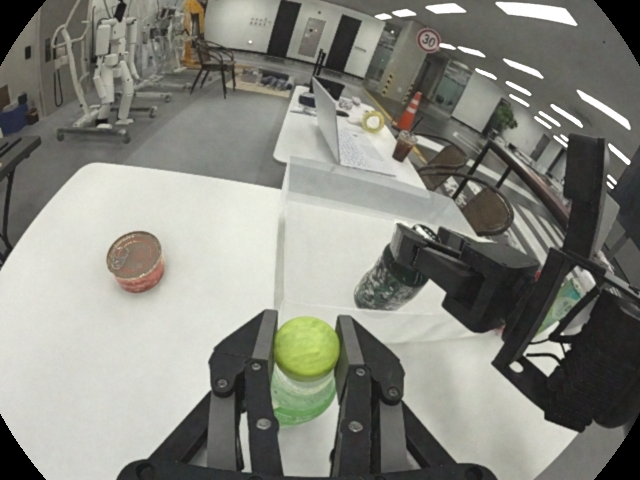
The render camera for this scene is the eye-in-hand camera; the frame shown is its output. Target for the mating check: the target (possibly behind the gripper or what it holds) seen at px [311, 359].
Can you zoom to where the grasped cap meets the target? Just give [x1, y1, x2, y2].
[250, 290, 390, 430]
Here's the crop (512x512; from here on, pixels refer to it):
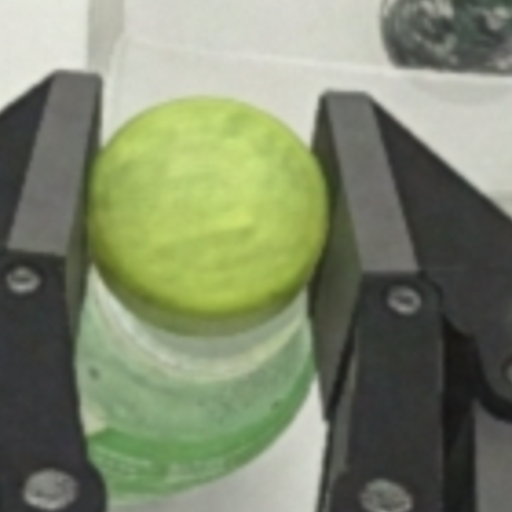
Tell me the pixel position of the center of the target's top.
(225, 255)
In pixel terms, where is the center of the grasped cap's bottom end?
(203, 228)
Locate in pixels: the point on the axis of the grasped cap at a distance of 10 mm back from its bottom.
(208, 201)
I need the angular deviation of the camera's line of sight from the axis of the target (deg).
22°
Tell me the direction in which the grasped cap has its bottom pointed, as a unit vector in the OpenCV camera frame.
[-0.10, 0.71, 0.70]
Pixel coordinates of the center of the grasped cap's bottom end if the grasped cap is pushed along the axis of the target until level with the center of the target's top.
(197, 236)
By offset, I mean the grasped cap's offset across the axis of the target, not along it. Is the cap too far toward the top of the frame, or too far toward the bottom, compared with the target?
Too far toward the top
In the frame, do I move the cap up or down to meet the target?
down
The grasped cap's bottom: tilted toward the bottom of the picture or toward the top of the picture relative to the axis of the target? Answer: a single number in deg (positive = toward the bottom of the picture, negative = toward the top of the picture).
1
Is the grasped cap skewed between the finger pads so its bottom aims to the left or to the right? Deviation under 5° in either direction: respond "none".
none
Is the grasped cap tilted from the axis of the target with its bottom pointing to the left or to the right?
Right
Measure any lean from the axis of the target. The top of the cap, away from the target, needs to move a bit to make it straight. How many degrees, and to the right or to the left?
10° to the right
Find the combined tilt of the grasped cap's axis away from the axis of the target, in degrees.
10°
